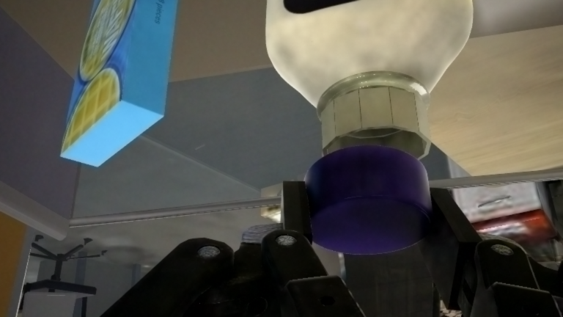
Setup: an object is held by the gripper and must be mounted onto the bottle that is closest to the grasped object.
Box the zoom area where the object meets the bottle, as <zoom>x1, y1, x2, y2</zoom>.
<zoom>220, 47, 490, 317</zoom>
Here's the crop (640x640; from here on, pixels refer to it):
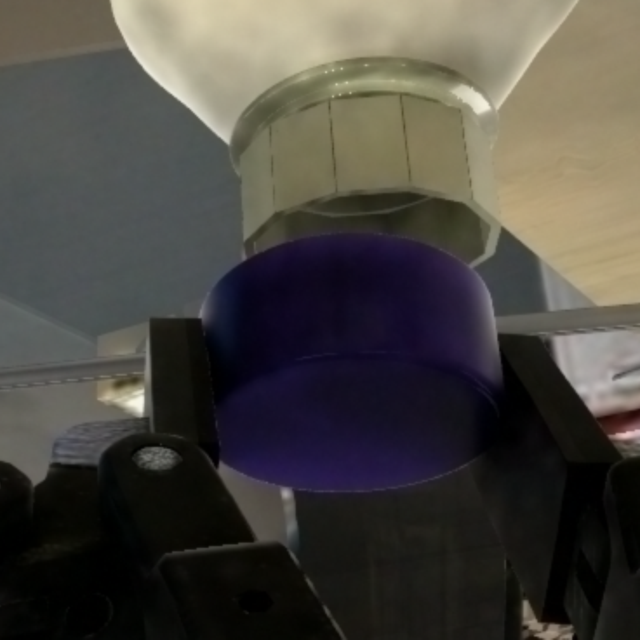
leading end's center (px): (340, 317)
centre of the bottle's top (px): (370, 249)
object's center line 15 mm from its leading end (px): (348, 414)
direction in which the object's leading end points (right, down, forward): [0.02, -0.83, 0.56]
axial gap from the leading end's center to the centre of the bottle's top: 10.3 mm
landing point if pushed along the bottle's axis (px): (335, 251)
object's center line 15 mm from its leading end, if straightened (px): (349, 420)

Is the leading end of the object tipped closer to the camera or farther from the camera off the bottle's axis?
farther
